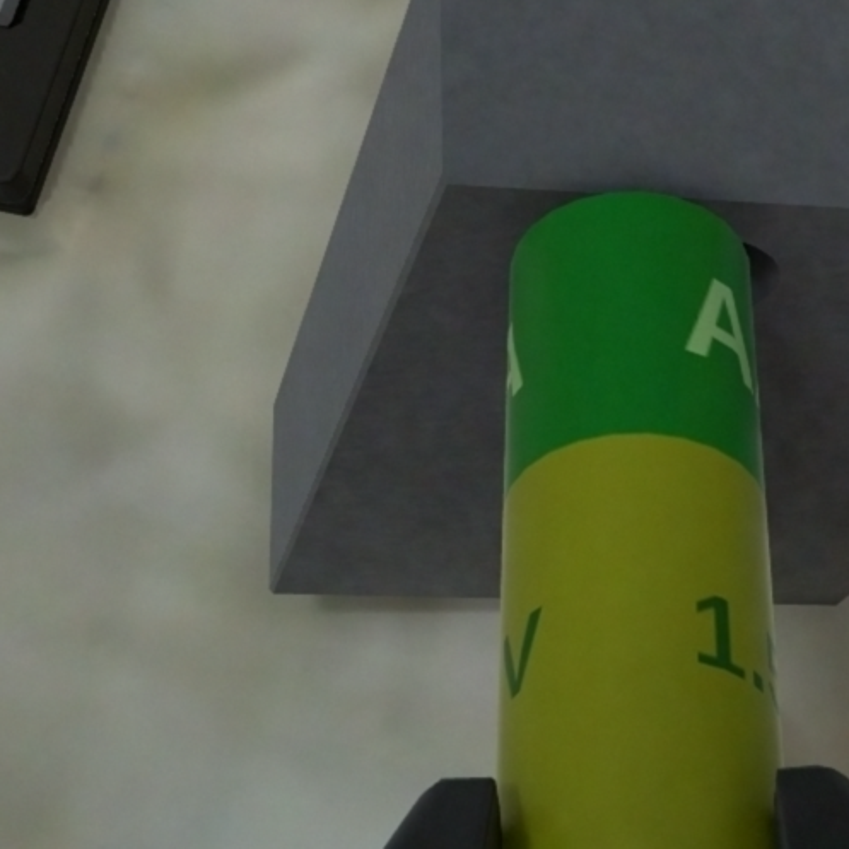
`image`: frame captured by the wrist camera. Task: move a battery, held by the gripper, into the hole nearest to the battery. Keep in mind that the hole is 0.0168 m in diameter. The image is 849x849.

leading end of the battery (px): [629, 255]
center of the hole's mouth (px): [649, 282]
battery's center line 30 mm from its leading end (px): [639, 710]
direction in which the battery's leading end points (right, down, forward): [0.00, -0.68, 0.73]
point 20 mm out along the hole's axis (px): [666, 592]
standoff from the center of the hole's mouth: 3.4 mm
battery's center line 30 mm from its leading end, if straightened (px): [655, 781]
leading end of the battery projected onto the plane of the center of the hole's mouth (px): [626, 203]
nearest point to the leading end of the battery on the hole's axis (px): [652, 331]

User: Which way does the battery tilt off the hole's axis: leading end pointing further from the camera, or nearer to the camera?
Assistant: further

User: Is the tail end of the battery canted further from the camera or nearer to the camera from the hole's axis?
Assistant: nearer

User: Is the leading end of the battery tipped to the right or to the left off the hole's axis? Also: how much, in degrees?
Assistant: right, 1.2°

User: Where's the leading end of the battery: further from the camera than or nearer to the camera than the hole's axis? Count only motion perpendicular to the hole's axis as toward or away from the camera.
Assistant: nearer
